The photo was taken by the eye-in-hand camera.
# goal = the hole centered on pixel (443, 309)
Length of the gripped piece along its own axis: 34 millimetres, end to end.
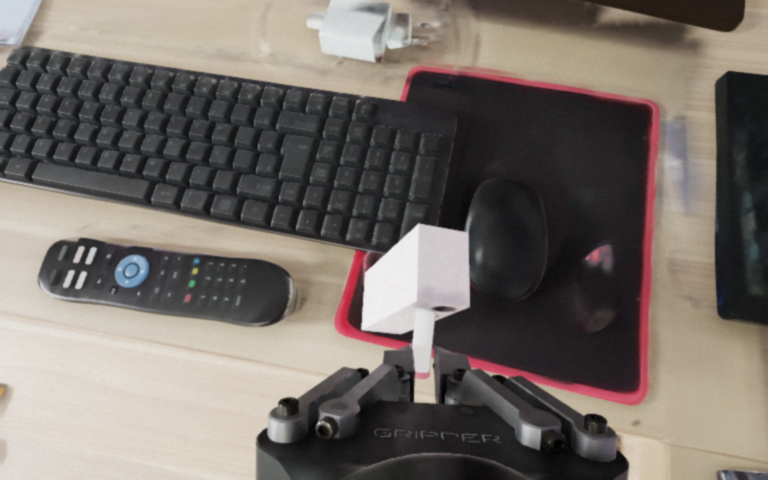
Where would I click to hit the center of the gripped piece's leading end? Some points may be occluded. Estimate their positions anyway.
[425, 309]
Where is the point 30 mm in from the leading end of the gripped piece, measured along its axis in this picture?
[419, 369]
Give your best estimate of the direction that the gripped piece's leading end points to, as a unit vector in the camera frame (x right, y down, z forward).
[0.11, -0.99, 0.10]
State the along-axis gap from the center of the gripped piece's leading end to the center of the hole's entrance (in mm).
1.9 mm
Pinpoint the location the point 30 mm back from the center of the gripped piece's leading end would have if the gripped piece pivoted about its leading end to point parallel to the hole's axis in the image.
[424, 370]
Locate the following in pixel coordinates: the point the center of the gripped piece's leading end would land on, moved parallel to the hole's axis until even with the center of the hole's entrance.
[425, 305]
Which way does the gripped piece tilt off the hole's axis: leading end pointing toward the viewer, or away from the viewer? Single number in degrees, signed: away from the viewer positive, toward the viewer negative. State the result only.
-14.8
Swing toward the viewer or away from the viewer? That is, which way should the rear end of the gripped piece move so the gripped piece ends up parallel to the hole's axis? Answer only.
toward
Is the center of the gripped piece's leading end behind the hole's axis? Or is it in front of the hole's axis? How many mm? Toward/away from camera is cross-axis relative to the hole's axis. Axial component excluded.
Unclear from this view: somewhere between 14.0 mm in front and 3.0 mm in front. A closer look or another angle would help.
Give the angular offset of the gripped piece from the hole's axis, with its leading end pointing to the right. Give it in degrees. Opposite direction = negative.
5.3
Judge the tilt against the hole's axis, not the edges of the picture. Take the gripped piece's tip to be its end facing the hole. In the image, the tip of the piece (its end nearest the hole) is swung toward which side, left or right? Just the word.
right
